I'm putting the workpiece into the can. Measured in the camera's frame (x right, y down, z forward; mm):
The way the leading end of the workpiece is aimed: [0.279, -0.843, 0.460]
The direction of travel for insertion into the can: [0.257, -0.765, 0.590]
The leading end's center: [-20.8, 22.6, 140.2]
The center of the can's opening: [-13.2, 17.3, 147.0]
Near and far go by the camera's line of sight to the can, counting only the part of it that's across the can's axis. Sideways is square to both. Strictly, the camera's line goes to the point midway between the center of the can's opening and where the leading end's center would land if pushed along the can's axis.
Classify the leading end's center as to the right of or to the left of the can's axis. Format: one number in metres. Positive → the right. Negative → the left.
-0.0056
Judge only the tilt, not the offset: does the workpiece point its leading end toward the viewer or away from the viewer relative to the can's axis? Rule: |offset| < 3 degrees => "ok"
Toward
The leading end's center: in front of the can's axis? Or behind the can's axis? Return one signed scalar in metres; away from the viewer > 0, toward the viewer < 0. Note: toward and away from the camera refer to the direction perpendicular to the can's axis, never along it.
-0.0007
